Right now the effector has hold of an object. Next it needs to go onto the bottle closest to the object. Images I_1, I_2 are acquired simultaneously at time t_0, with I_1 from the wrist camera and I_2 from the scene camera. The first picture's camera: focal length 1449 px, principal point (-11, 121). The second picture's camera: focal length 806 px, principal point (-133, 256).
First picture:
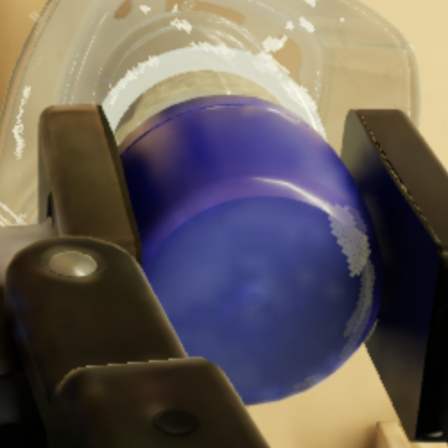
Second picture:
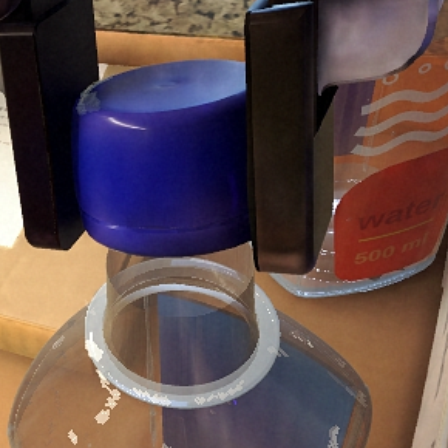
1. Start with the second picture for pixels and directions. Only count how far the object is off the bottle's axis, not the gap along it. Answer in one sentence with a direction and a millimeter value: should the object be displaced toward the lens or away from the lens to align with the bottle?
It should be displaced 1.8 mm toward the lens.
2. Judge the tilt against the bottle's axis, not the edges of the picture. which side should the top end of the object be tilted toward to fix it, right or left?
right
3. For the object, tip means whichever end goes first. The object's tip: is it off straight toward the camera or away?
Toward, by 22°.
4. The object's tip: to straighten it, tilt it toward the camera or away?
Away, by 22°.
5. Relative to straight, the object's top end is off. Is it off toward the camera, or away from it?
away
